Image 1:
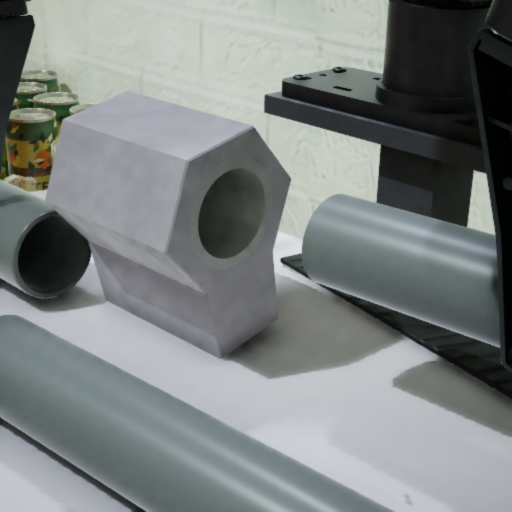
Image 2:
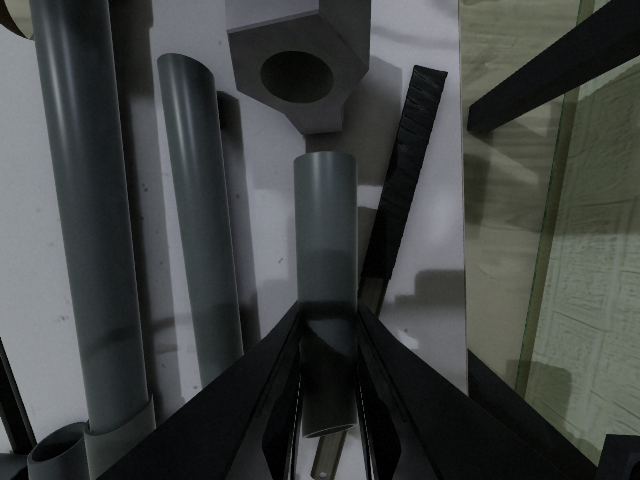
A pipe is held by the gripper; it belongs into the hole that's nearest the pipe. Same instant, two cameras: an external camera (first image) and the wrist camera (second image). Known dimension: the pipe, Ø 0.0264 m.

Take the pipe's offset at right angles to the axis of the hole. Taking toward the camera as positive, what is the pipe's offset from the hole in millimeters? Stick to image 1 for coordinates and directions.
-10.6 mm

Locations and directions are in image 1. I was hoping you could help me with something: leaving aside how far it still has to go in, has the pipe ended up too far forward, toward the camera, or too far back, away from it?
back

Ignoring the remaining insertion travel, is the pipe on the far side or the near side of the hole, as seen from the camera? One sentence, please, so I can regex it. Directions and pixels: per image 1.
It is on the far side.

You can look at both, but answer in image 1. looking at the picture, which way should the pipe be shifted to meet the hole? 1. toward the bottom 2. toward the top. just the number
1

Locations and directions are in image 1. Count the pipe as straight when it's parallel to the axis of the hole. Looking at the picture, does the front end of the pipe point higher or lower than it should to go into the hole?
lower

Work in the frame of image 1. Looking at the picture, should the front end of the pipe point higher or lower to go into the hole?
higher

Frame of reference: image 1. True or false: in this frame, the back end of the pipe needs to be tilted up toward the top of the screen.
False
